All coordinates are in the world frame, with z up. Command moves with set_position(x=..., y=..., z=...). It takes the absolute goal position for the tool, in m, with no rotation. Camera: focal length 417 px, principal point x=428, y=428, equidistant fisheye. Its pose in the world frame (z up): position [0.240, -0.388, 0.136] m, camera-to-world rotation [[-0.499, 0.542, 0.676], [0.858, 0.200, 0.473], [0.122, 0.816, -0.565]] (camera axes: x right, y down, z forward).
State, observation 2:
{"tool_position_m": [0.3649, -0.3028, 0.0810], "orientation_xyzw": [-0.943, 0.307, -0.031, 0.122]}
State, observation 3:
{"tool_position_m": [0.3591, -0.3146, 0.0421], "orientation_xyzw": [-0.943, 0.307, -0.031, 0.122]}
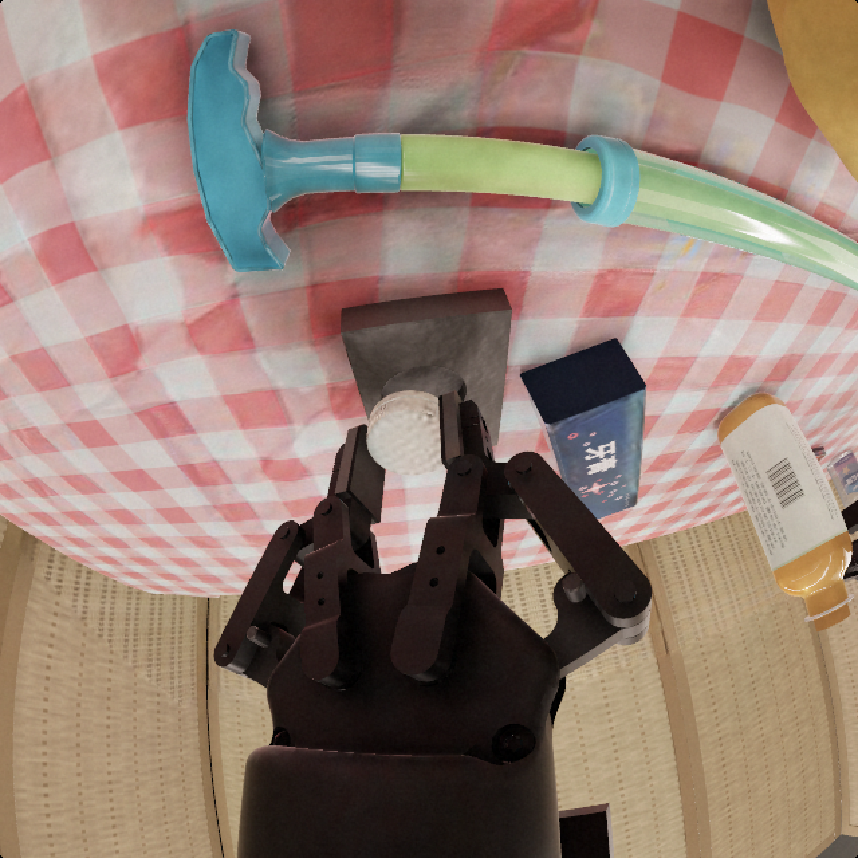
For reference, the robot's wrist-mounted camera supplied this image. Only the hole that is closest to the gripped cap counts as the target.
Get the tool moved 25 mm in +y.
set_position(x=0.3591, y=-0.2896, z=0.0421)
